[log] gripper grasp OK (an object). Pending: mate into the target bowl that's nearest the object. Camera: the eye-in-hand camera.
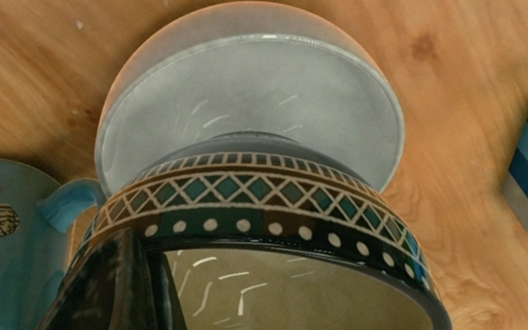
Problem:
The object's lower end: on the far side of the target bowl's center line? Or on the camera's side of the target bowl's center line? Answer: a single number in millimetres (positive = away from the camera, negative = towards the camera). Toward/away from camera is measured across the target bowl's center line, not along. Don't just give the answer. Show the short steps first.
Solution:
Leading end at (252, 177), target bowl at (250, 165)
Gap along the axis ≈ 6.5 mm
Pushed straight in, it lands at (250, 165)
Its miss has a component of 0.8 px towards the camera
Scale that way ≈ 1.81 px/mm
Offset = 0.8 / 1.81 = 0.4 mm
Answer: -0.4
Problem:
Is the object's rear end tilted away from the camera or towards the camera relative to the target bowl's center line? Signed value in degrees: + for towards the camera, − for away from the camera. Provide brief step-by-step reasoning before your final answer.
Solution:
If it were straight, the object would be seen about 48° from end-on
It's seen about 53° from end-on
Its rear end leans 53 - 48 = 5° away from the camera, so its leading end points towards the camera
Answer: -5
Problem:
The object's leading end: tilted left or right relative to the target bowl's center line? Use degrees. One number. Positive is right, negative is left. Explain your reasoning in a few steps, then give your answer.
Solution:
Leading end at (252, 177)
50 mm back along its center line: (247, 309)
If it were straight, that would be at (274, 300)
The difference has a component of 29.0 px left
At about 3.29 px/mm, that's 29.0 / 3.29 = 8.8 mm
Its rear end leans asin(8.8 / 50) = 10° that way, so its leading end points right
Answer: 10
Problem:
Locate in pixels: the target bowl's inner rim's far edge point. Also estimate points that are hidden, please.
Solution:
(265, 251)
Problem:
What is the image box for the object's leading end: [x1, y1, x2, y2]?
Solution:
[180, 128, 326, 217]
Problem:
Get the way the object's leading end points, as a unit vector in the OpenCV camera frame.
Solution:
[0.11, -0.70, 0.70]
